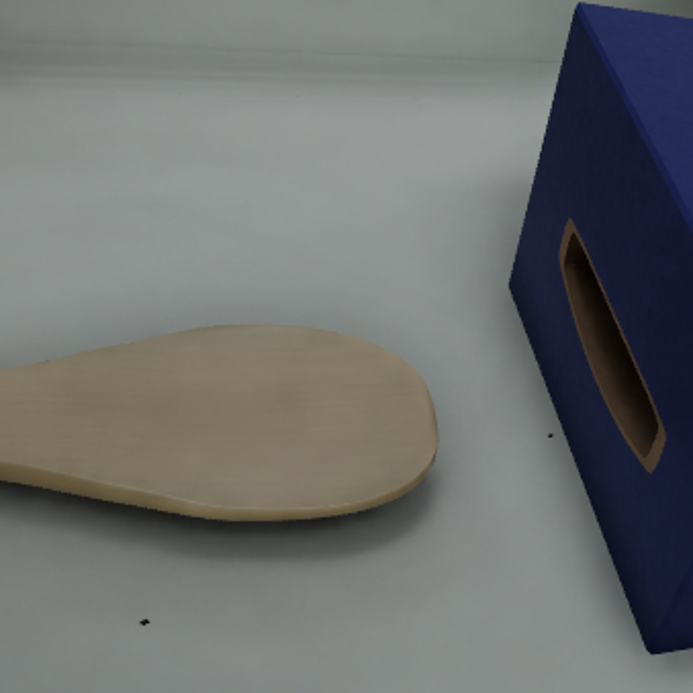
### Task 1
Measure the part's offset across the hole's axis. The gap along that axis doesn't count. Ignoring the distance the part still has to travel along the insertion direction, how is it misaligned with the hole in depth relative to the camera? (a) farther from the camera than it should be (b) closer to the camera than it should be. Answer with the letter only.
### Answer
a

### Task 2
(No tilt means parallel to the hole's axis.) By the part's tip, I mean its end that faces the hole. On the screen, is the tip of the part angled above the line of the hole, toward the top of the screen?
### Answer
No

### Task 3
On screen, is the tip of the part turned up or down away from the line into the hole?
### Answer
down

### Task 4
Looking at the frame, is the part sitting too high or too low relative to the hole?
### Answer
Too low

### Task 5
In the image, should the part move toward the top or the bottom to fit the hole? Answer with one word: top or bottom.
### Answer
top

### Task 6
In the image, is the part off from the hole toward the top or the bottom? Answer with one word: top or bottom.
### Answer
bottom

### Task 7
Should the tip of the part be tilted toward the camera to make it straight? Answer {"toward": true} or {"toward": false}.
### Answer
{"toward": false}

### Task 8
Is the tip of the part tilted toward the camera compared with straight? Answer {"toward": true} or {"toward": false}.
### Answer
{"toward": true}

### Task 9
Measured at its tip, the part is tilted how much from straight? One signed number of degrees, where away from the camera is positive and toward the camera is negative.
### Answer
-5°
